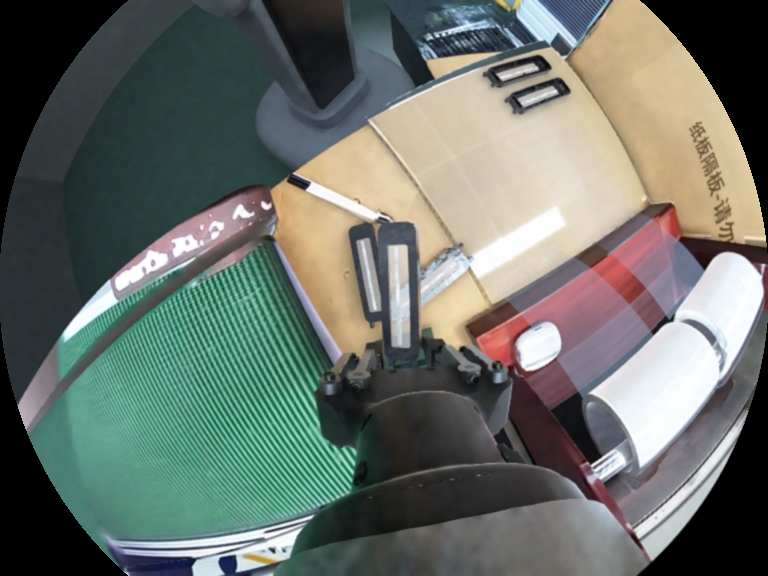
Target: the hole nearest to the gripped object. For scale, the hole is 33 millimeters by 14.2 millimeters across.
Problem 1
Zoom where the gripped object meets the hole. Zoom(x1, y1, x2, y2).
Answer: zoom(300, 220, 490, 410)
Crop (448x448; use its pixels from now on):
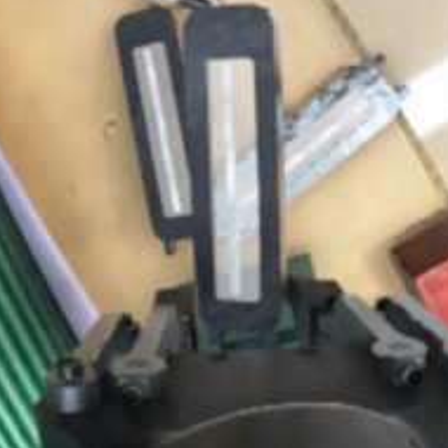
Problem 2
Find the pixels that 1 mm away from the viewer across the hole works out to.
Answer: 1.1
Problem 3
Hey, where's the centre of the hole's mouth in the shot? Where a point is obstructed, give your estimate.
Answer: x=258, y=342
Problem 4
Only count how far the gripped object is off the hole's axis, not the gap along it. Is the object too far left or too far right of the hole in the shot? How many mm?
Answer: Left, 5.5 mm
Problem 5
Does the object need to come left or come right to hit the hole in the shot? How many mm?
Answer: Right, 5.5 mm
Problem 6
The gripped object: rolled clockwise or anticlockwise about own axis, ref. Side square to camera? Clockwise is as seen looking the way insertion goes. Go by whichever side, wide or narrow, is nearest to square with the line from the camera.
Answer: clockwise
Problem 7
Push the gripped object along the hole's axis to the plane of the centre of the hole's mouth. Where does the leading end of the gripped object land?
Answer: x=246, y=350
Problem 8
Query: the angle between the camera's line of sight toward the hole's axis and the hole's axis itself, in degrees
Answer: 66°
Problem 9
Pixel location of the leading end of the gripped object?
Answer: x=243, y=342
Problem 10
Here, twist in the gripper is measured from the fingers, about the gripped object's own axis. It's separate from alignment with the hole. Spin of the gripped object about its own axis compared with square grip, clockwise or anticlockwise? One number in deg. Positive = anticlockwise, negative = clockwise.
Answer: -18
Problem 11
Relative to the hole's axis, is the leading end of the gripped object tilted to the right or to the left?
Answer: left
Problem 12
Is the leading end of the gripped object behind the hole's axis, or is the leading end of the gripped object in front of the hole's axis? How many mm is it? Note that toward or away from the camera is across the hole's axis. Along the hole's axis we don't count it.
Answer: Unclear from this view: probably between 11.0 mm in front and 1.0 mm in front. I'd look again from closer, or from another side.
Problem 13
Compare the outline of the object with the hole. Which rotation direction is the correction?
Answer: Counterclockwise
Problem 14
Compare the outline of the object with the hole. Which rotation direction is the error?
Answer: Clockwise
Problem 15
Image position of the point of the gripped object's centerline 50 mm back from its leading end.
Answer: x=239, y=213
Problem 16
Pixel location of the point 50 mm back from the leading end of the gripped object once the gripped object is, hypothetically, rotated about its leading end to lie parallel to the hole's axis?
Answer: x=206, y=218
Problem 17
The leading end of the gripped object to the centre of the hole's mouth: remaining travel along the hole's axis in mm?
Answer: 3.9 mm
